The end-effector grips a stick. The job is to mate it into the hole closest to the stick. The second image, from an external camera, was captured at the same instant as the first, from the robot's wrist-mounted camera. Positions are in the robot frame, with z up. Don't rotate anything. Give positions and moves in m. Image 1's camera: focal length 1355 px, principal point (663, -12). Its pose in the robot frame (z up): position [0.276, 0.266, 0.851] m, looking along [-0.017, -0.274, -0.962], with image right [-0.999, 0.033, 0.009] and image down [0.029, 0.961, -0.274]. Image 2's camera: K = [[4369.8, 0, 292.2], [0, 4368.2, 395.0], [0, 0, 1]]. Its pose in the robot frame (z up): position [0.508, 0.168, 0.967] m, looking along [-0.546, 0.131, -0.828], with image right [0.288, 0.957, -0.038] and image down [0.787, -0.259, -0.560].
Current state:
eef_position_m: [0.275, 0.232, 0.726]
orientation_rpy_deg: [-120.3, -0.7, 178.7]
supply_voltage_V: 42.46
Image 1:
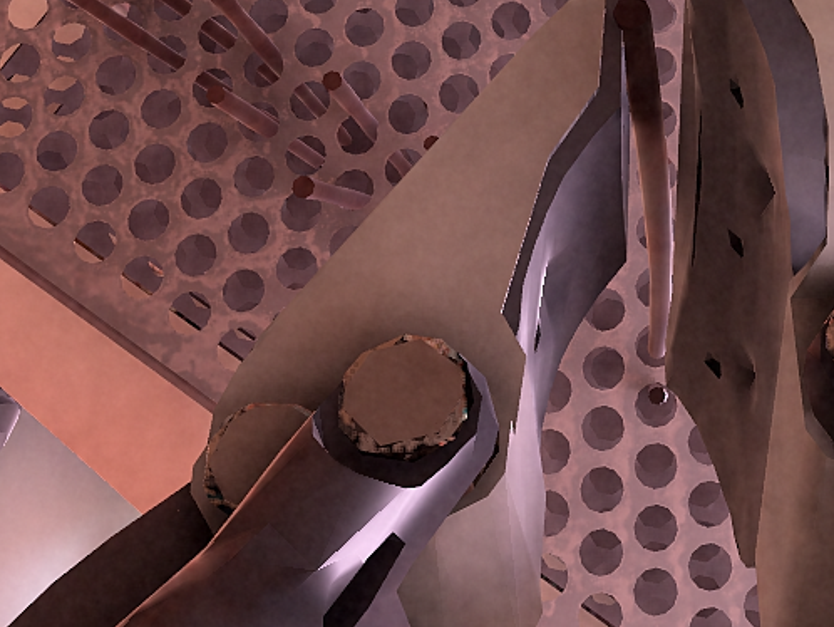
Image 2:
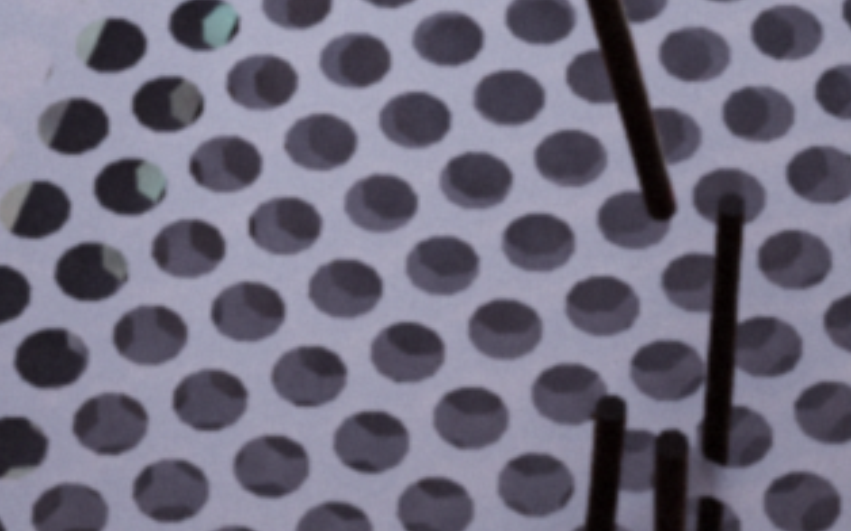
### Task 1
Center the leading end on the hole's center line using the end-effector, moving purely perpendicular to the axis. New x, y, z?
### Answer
[0.275, 0.230, 0.726]

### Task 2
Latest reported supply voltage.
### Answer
42.46 V
